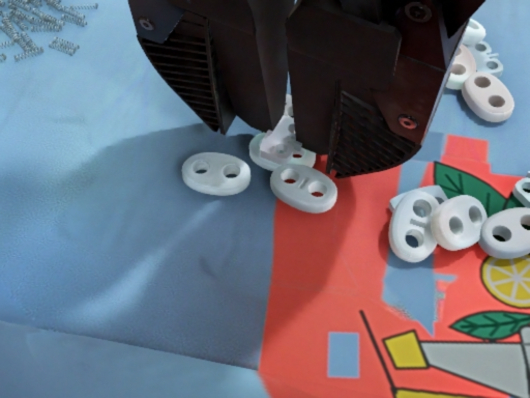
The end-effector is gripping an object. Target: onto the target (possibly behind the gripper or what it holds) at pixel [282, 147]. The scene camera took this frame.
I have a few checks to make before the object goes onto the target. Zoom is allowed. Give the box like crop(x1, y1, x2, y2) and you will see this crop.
crop(210, 110, 340, 240)
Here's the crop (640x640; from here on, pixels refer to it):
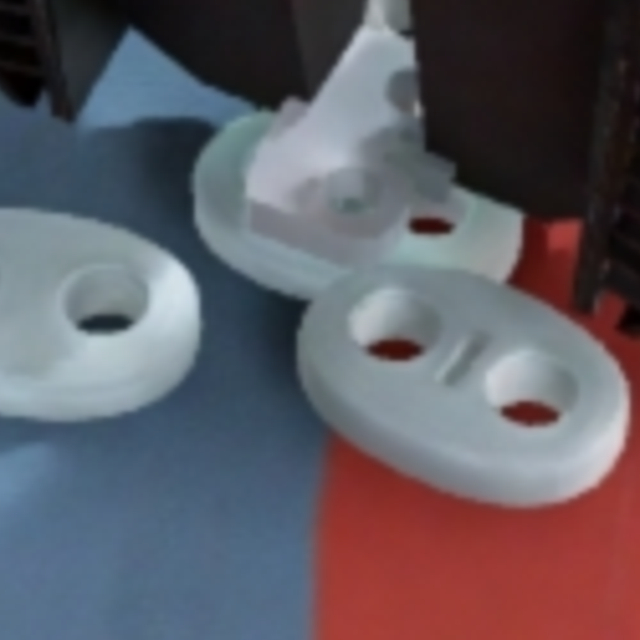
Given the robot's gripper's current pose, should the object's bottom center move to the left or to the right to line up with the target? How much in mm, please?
0 mm
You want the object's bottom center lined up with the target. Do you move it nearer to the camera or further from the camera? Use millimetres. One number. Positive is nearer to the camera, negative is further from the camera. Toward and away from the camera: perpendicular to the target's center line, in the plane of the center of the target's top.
0
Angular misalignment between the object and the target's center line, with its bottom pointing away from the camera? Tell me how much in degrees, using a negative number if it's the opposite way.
0
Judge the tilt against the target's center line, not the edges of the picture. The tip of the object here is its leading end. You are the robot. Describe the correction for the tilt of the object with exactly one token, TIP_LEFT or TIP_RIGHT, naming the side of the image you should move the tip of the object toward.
TIP_RIGHT
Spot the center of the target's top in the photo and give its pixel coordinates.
(357, 185)
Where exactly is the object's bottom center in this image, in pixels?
(364, 166)
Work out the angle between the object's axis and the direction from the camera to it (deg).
42 deg
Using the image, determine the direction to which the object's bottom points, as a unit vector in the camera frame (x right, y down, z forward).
[-0.08, 0.60, 0.79]
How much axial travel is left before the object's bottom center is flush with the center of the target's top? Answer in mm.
2 mm
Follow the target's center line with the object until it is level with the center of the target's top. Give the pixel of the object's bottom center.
(364, 185)
